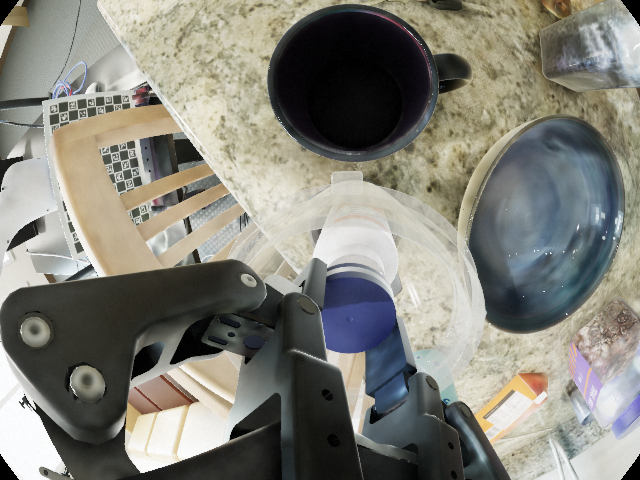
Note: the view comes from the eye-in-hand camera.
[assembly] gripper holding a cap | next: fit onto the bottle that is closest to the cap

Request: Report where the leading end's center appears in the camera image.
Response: [349, 302]

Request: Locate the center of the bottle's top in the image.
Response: [354, 282]

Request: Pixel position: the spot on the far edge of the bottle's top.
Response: [352, 308]

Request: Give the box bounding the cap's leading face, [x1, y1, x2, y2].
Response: [305, 262, 393, 337]

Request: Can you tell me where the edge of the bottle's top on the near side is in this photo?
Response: [356, 253]

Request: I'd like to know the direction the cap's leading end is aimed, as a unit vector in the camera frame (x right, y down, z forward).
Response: [0.10, -0.30, 0.95]

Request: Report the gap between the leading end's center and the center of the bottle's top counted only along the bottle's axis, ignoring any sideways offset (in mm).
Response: 16

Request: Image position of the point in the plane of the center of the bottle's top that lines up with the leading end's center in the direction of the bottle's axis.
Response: [351, 284]

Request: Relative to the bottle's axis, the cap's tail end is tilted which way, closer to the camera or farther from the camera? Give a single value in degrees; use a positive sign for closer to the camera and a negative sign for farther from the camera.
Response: +4.1

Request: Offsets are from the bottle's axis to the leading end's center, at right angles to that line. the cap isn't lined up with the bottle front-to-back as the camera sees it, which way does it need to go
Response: forward, toward the camera

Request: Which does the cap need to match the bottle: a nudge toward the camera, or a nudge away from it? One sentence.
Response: It needs a nudge toward the camera.

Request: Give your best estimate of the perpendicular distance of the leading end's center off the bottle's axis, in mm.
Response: 2
